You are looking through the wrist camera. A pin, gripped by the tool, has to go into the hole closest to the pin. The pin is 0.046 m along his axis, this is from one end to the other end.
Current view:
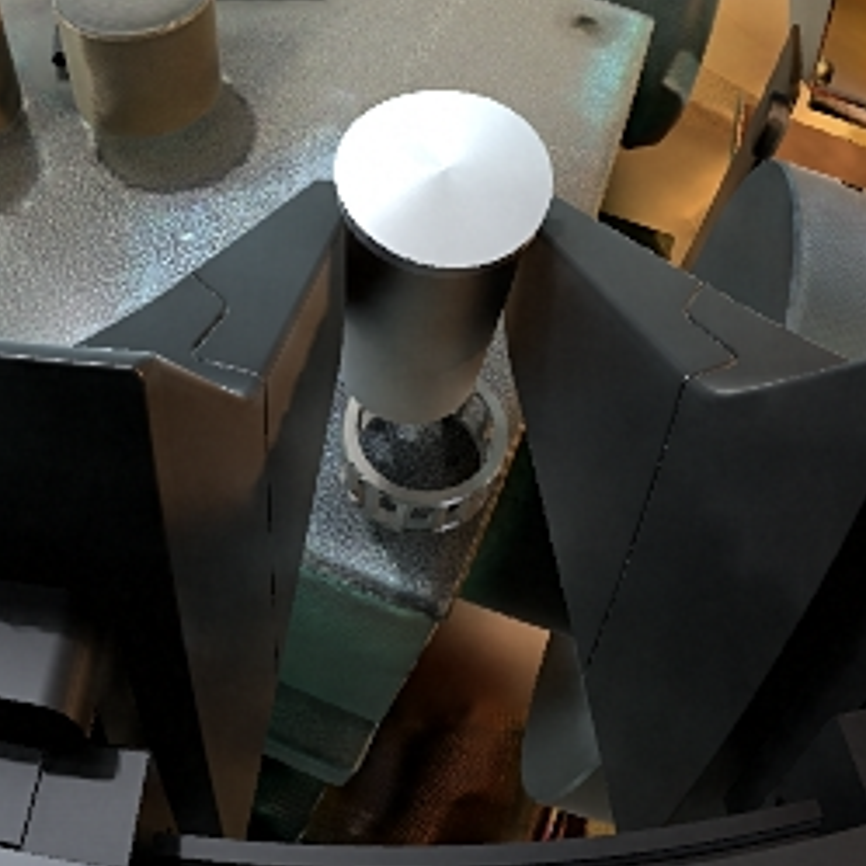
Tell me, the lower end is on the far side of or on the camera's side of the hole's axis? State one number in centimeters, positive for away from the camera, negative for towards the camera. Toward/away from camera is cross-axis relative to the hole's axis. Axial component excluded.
0.55
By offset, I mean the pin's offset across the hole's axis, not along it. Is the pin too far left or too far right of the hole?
left
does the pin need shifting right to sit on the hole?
yes
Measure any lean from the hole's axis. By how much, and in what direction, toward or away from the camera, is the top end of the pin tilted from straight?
6° toward the camera
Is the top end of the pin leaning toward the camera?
Yes
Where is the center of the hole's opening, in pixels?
(426, 427)
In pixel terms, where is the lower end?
(409, 361)
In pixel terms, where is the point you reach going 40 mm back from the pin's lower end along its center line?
(439, 202)
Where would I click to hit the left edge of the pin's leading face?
(340, 346)
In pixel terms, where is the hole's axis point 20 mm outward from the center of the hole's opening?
(442, 359)
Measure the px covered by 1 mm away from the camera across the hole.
6.1
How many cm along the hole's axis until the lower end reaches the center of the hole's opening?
0.87 cm
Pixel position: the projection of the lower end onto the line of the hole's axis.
(432, 400)
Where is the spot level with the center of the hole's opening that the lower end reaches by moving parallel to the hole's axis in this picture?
(403, 390)
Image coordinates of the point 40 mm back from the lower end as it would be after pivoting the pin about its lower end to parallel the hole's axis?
(442, 171)
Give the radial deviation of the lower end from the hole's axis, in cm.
0.70 cm
